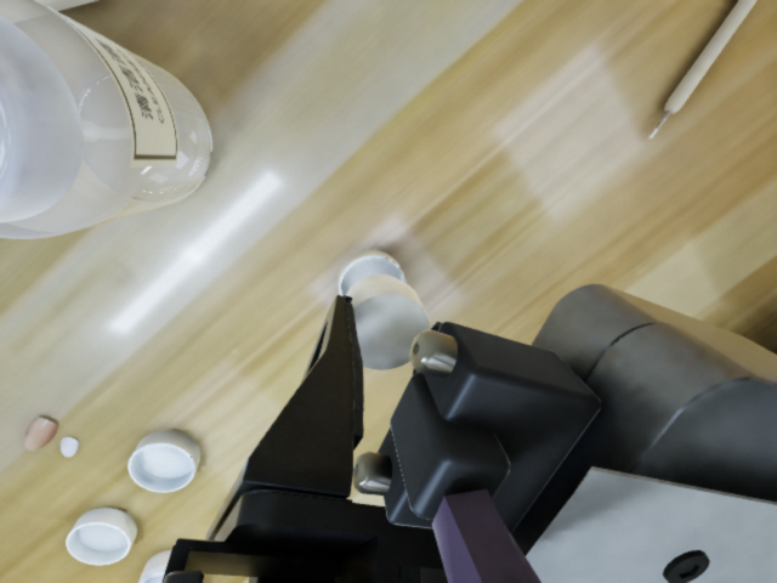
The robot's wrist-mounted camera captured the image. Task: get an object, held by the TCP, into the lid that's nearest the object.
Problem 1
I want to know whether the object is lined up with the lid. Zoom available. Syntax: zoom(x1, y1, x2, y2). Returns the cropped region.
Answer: zoom(260, 210, 420, 370)
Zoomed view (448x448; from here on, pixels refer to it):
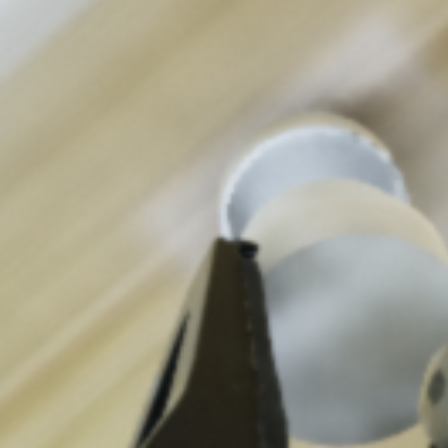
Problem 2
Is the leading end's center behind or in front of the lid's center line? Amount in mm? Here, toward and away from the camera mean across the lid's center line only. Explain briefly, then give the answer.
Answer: Leading end at x=328, y=265, lid at x=316, y=219
Gap along the axis ≈ 27.6 mm
Pushed straight in, it lands at x=310, y=205
Its miss has a component of 14.6 px toward the viewer
Scale that way ≈ 5.35 px/mm
Offset = 14.6 / 5.35 = 2.7 mm
So: 2.7 mm in front
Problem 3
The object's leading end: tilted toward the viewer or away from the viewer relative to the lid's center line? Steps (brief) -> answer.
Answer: Leading end at x=328, y=265
20 mm back along its center line: x=349, y=331
If it were straight, that would be at x=346, y=321
The difference has a component of 10.7 px away from the viewer
At about 6.57 px/mm, that's 10.7 / 6.57 = 1.6 mm
Its back end leans asin(1.6 / 20) = 5° that way, so its leading end points toward the viewer
So: Toward
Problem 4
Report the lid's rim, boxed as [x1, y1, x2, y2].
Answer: [227, 134, 403, 299]
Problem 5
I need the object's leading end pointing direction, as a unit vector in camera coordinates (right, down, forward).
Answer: [-0.17, -0.42, 0.89]
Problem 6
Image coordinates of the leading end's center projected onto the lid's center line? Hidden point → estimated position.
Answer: x=335, y=280
